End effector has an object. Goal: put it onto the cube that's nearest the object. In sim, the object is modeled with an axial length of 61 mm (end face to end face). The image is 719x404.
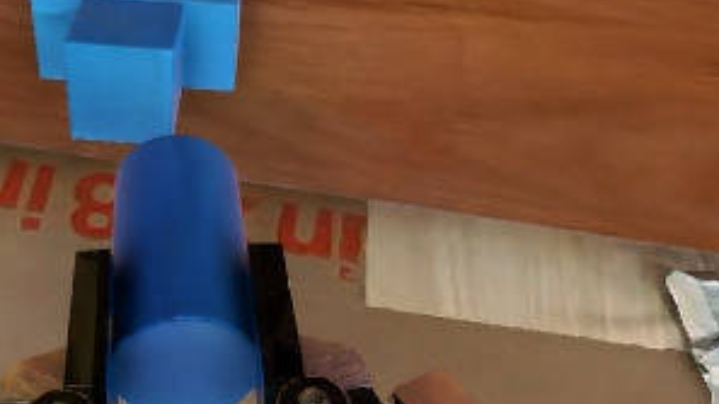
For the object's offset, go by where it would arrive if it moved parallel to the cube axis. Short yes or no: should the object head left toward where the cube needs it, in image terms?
Yes
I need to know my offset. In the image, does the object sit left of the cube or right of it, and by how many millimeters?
Right of it, 19.2 mm
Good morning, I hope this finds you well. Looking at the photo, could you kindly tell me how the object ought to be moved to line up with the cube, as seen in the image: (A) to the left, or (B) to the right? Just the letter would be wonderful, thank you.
A
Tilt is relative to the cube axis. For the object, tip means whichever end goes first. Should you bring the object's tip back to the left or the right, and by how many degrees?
The right, 7.0°
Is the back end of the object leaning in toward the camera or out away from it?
toward
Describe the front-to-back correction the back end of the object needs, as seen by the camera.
Leaning away from the camera
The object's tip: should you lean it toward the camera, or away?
toward
